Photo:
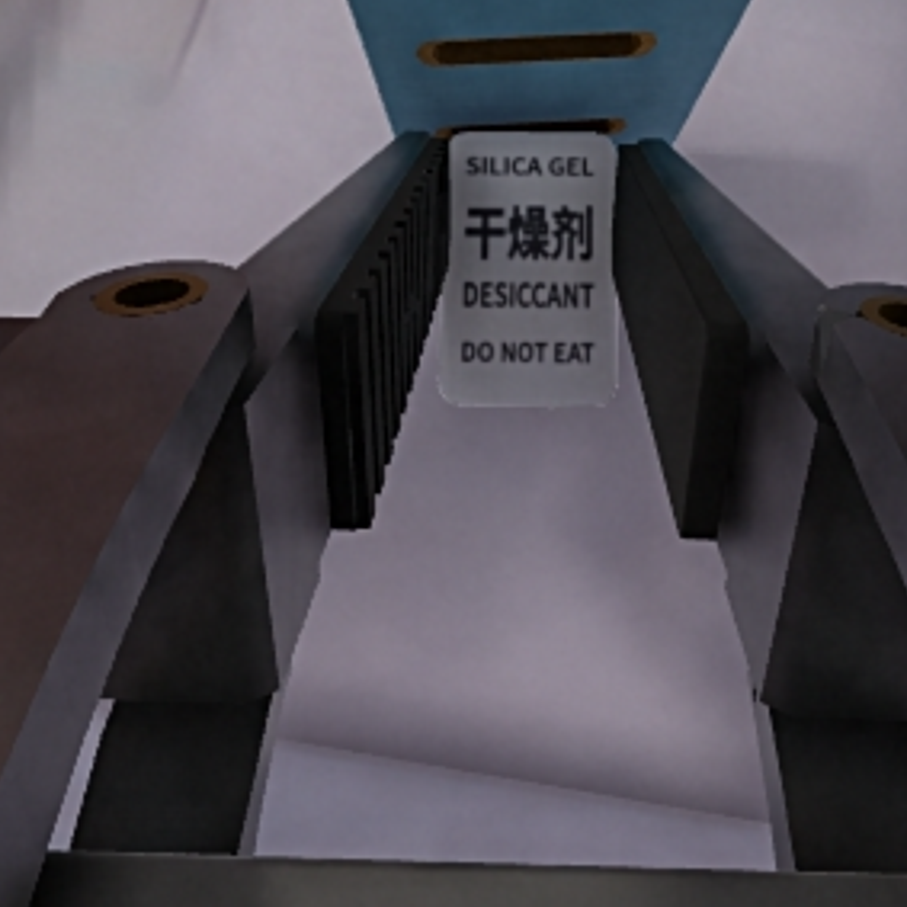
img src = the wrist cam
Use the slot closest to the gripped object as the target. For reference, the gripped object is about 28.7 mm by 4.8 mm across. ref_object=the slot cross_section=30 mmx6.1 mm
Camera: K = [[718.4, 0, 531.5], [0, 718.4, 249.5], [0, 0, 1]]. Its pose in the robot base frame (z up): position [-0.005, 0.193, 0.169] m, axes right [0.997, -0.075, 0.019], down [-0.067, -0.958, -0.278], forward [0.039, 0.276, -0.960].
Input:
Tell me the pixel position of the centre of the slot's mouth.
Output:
(531, 130)
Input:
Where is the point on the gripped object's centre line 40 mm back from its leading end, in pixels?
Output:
(527, 373)
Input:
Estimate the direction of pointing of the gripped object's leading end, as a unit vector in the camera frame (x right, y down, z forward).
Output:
[0.01, -0.99, 0.14]
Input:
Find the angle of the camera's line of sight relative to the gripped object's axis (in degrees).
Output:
72°
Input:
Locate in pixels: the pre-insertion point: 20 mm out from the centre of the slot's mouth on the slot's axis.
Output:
(540, 239)
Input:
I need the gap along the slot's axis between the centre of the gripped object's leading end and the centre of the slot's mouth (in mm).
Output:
2.9 mm
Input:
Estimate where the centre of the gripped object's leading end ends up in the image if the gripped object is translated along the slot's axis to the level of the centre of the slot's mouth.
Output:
(529, 115)
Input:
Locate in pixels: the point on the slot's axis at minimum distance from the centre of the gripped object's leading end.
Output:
(532, 146)
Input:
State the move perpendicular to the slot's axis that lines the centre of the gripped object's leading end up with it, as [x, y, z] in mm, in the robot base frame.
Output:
[0.4, 0.0, -5.9]
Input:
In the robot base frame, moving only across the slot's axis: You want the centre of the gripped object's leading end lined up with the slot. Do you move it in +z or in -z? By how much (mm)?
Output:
-z, 5.9 mm
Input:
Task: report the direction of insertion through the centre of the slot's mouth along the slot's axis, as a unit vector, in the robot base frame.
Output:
[0.00, 1.00, 0.00]
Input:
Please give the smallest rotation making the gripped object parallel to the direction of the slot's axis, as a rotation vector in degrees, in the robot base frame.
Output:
[-8, 0, 5]
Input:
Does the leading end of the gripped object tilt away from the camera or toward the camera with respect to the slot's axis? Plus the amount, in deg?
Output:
Toward, 8°
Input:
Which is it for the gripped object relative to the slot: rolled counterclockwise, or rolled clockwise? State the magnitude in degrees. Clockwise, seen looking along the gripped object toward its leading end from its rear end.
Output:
Counterclockwise, 3°
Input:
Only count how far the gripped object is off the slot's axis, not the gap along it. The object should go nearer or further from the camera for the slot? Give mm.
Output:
Further, 5.9 mm.
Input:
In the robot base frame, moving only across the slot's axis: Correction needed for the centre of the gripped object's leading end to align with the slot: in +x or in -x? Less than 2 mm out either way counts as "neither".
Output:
neither
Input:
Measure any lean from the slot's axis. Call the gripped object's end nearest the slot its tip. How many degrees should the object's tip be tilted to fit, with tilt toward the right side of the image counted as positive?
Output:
-5°
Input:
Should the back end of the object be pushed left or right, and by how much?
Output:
Right, 5°
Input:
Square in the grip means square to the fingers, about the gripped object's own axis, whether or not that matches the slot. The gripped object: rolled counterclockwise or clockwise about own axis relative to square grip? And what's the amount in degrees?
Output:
Counterclockwise, 1°
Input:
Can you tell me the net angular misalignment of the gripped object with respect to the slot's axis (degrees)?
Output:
9°
